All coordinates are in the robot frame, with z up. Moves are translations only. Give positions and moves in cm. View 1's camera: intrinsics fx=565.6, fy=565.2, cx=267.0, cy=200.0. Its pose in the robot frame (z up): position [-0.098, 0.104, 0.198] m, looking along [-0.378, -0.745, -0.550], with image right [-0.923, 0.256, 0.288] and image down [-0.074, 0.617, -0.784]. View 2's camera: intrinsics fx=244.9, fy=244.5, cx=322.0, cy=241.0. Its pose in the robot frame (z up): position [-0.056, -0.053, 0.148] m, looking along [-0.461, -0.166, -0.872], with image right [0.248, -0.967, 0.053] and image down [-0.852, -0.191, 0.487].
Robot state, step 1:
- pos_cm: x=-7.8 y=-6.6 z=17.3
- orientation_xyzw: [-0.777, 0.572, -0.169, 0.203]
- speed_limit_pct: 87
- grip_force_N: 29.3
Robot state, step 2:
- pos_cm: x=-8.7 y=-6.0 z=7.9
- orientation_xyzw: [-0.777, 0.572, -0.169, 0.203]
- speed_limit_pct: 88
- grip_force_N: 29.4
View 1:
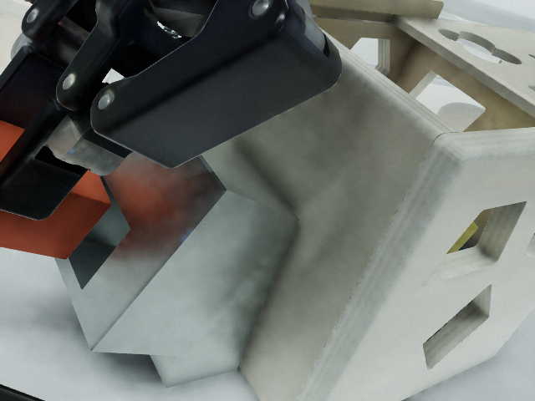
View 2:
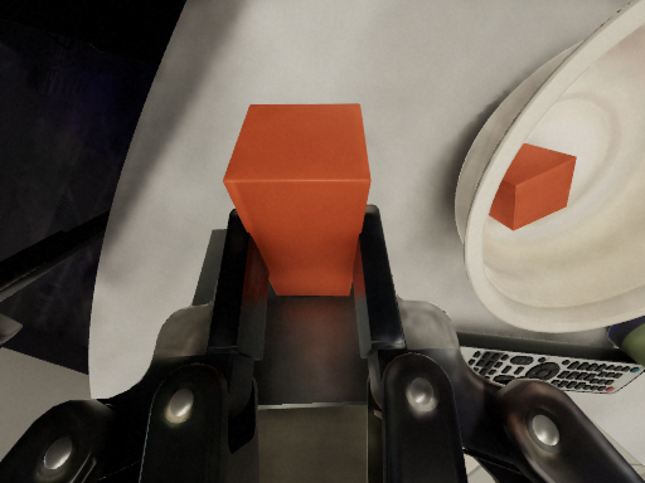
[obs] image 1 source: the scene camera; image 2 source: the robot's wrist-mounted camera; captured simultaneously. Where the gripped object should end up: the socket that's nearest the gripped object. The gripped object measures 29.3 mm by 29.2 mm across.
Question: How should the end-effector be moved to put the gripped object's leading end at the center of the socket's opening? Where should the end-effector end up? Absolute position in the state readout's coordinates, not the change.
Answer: x=-9.2 y=-4.8 z=7.7

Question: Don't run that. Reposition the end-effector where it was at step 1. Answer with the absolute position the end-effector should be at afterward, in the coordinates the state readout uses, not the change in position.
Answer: x=-7.8 y=-6.6 z=17.3

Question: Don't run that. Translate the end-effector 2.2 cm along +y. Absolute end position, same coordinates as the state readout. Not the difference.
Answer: x=-8.7 y=-3.8 z=7.9
